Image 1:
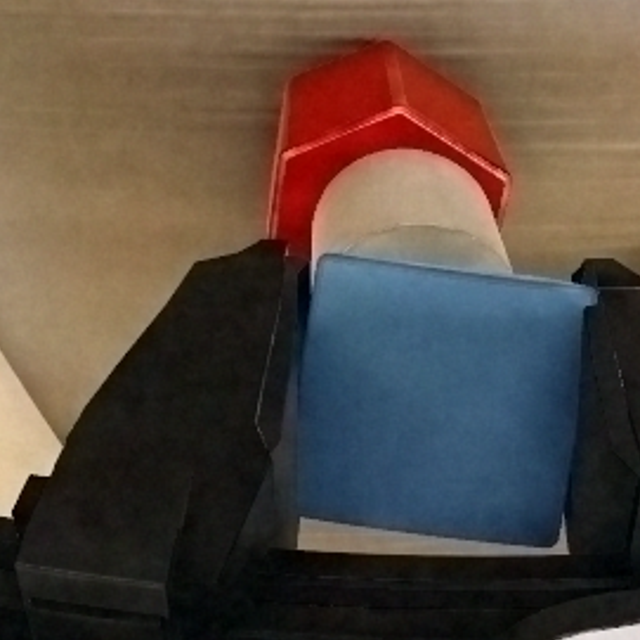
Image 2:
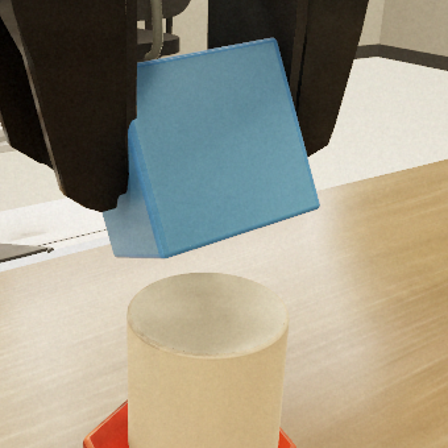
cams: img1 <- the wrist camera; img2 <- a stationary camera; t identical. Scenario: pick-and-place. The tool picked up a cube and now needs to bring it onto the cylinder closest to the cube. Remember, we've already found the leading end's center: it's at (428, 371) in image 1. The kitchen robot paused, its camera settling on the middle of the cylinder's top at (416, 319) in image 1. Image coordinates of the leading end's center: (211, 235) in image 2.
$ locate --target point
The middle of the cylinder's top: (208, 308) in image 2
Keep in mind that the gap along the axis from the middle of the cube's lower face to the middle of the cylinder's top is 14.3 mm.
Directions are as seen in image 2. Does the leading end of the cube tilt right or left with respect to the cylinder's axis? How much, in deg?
17° right
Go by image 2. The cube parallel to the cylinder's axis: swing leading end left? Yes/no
yes
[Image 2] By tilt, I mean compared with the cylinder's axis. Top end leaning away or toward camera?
away
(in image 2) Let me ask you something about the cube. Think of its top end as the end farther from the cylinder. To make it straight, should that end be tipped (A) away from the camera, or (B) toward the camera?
B
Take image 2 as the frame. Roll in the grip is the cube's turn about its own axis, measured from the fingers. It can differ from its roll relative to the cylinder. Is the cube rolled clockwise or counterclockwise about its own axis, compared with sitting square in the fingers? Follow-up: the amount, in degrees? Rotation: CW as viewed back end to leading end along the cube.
7° clockwise
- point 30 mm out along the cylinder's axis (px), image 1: (434, 447)
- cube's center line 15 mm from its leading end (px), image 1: (432, 387)
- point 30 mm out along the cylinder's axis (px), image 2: (213, 148)
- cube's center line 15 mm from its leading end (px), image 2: (188, 150)
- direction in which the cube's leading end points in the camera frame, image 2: [0.27, 0.96, 0.06]
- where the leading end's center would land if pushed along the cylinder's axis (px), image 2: (209, 307)
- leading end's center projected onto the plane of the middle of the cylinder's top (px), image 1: (420, 316)
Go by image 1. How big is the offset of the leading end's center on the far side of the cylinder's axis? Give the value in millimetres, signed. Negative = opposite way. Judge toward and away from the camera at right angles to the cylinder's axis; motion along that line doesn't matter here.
-0.4
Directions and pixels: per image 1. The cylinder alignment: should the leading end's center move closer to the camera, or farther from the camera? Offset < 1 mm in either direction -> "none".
none
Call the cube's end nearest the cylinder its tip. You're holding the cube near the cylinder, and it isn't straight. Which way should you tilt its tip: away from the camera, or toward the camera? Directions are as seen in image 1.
toward
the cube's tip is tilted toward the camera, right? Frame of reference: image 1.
no
